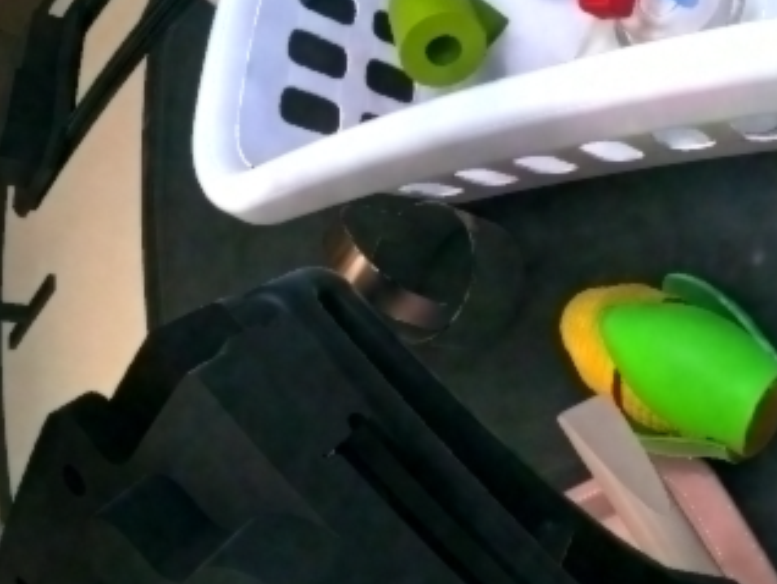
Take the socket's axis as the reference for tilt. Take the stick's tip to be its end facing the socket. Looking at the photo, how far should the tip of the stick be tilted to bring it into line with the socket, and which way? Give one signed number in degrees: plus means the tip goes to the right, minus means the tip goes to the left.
10°

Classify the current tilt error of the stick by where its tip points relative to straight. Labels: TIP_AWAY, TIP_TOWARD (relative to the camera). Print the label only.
TIP_TOWARD

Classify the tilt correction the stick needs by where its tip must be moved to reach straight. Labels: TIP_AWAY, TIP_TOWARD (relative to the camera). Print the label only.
TIP_AWAY

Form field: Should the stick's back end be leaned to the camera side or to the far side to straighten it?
The back end should be leaned 18° to the camera side.

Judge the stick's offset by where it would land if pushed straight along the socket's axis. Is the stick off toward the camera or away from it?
away
